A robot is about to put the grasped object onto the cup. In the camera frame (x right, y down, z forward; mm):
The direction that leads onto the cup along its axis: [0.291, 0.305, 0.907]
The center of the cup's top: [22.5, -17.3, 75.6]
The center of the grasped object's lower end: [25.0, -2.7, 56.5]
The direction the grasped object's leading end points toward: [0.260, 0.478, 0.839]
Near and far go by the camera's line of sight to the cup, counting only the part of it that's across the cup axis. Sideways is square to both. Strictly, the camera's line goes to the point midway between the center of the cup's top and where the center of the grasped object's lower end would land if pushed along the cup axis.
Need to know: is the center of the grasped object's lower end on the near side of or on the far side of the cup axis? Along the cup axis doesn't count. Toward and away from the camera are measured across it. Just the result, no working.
Near side

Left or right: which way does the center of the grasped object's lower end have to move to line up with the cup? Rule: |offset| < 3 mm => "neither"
Left

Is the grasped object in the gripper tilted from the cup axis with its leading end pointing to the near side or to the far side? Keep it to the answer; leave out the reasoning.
Near side
